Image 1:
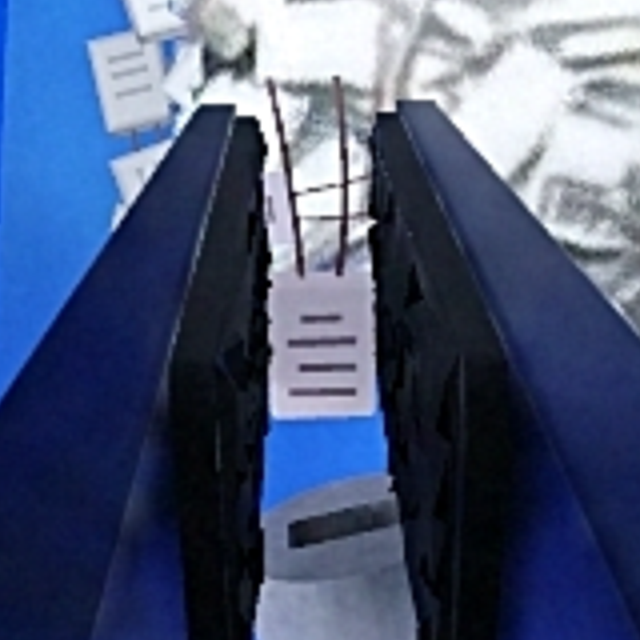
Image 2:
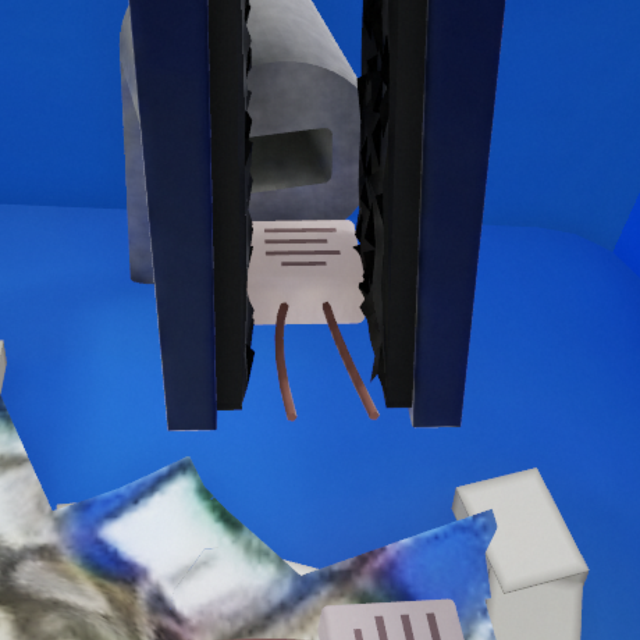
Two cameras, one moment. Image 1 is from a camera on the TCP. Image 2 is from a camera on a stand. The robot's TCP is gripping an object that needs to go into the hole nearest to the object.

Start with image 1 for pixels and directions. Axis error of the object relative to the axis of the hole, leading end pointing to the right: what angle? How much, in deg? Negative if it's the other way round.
-11
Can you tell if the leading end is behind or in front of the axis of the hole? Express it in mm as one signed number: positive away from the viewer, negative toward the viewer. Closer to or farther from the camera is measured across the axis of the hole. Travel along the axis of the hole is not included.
2
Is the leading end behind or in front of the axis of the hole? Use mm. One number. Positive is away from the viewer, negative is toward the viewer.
2
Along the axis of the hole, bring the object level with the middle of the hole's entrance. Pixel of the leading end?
[348, 514]
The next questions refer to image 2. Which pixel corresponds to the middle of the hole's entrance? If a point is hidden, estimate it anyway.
[272, 162]
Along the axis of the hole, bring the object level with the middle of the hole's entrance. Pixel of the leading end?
[271, 176]
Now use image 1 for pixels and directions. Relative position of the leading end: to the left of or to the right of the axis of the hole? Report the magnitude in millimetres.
0 mm
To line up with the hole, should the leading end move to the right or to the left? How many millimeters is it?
0 mm
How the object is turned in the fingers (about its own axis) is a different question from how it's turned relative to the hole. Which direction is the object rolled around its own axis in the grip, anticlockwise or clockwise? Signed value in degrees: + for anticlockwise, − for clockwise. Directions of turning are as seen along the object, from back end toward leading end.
0
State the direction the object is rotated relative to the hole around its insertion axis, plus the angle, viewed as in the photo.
clockwise, 2°
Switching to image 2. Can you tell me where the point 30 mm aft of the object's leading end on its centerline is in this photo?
[313, 385]
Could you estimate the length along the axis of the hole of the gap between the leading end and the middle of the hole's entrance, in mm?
12 mm
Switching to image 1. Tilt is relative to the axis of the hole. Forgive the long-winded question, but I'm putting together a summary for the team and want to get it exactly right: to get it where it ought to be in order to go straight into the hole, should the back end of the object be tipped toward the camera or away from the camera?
Away
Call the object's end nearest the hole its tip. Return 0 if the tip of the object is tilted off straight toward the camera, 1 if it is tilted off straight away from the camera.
1
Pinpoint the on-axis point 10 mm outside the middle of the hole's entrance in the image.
[326, 430]
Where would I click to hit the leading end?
[322, 408]
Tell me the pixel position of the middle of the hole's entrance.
[348, 521]
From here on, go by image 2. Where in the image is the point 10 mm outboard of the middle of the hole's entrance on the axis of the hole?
[295, 215]
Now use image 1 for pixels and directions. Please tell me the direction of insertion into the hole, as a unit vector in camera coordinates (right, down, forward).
[0.23, 0.97, 0.13]
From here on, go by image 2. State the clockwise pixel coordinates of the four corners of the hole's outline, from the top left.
[210, 142], [332, 126], [331, 182], [212, 198]
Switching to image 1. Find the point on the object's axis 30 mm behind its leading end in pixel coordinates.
[317, 123]
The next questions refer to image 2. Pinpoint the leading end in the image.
[299, 240]
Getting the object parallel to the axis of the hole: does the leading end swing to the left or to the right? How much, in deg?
left, 6 degrees
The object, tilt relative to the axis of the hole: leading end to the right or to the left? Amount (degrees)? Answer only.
right, 6 degrees
